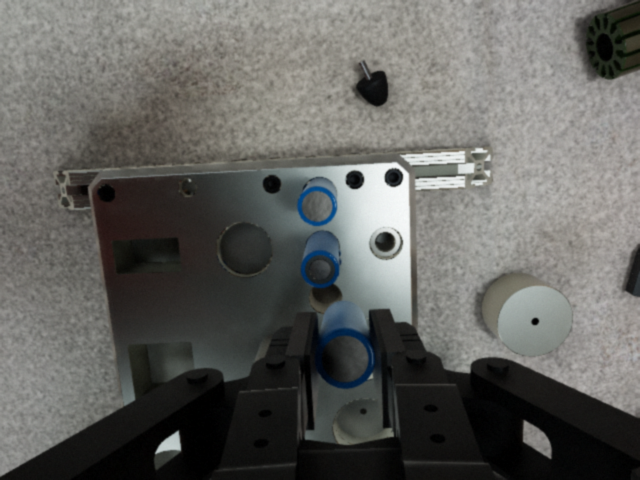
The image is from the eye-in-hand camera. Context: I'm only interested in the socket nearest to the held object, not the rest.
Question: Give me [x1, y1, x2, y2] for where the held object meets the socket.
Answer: [180, 170, 460, 450]
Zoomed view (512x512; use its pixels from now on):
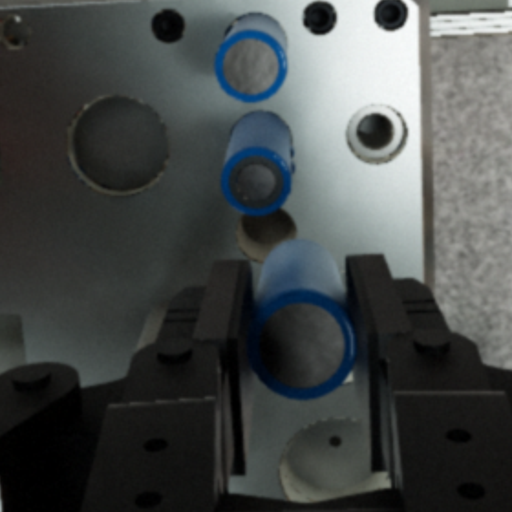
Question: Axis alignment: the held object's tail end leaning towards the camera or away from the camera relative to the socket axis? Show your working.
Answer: If it were straight, the held object would be seen about 21° from end-on
It's seen about 10° from end-on
Its tail end leans 21 - 10 = 11° towards the camera, so its leading end points away from the camera
=> Towards
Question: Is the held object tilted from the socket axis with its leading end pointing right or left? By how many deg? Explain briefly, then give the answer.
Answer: Leading end at (299, 276)
50 mm back along its center line: (301, 326)
If it were straight, that would be at (307, 378)
The difference has a component of 5.8 px left
At about 5.63 px/mm, that's 5.8 / 5.63 = 1.0 mm
Its tail end leans asin(1.0 / 50) = 1° that way, so its leading end points right
=> Right, 1°
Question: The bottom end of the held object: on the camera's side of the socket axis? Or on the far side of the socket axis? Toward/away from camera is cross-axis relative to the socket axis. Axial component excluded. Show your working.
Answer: Leading end at (299, 276), socket at (266, 234)
Gap along the axis ≈ 66.3 mm
Pushed straight in, it lands at (294, 198)
Its miss has a component of 35.0 px towards the camera
Scale that way ≈ 3.08 px/mm
Offset = 35.0 / 3.08 = 11.4 mm
=> Camera's side
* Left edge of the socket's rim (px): (236, 234)
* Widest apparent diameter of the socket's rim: 59 px
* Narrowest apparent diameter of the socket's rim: 56 px
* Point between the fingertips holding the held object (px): (300, 321)
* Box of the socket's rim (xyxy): [237, 206, 295, 261]
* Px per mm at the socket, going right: 3.2
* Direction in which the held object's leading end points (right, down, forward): [0.05, 0.00, 1.00]
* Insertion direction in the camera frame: [0.02, -0.20, 0.98]
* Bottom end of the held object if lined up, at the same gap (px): (263, 322)
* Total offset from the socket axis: 14.4 mm
